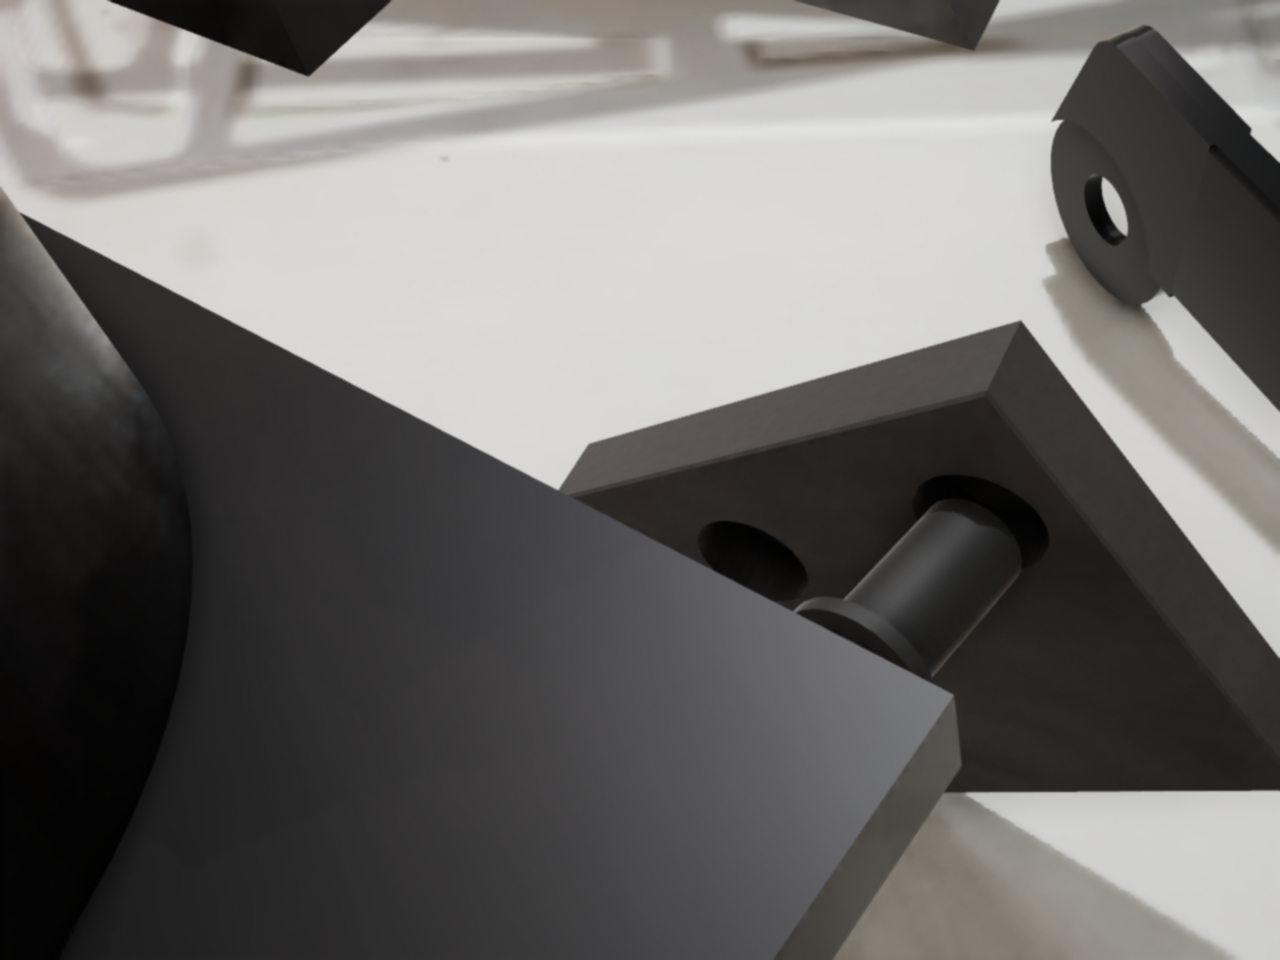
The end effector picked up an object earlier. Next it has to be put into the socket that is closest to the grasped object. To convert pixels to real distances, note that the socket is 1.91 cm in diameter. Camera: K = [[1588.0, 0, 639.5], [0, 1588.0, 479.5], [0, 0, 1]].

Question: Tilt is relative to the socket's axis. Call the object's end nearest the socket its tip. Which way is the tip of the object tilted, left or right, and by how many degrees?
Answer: Right, 13 degrees
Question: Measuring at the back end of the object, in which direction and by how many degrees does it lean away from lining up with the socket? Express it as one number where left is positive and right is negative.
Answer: +13°
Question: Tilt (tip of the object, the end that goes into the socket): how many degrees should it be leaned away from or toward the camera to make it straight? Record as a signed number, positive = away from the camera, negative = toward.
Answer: -7°
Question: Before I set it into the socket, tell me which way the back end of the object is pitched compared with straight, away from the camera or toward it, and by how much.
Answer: Toward the camera by 7°
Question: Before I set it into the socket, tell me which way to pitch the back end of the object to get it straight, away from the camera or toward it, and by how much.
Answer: Away from the camera by 7°
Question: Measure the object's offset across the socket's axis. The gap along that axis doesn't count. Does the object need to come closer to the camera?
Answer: No.
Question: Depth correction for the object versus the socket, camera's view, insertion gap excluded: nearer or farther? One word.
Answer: farther
